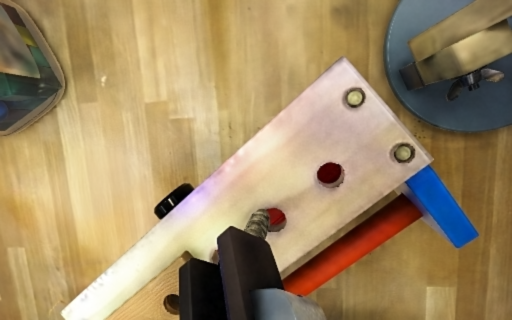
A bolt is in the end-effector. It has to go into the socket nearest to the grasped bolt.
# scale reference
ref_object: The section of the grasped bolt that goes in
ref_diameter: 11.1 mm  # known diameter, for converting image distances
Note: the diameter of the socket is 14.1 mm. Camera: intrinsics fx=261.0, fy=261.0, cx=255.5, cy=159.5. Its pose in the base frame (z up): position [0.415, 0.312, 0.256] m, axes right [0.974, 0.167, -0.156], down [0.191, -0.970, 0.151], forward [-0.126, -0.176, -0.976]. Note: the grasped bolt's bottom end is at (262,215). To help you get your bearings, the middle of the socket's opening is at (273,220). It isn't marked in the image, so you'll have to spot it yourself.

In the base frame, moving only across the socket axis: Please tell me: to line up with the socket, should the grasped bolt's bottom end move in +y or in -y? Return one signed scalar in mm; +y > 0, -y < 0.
-2.0
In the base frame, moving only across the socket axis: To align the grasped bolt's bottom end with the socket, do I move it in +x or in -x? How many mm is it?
+x, 6.8 mm
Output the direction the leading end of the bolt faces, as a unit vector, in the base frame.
[0.03, 0.09, -1.00]
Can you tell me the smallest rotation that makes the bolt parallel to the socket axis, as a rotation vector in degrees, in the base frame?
[-5, 2, 0]
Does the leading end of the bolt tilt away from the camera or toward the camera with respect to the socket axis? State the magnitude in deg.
Toward, 5°
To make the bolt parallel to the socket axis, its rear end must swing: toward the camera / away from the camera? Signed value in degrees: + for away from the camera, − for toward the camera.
-5
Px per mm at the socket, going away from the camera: 1.7
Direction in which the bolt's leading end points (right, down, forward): [0.20, -0.23, 0.95]
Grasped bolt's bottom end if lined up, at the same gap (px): (273,221)
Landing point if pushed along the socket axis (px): (262,214)
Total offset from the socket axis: 7.1 mm
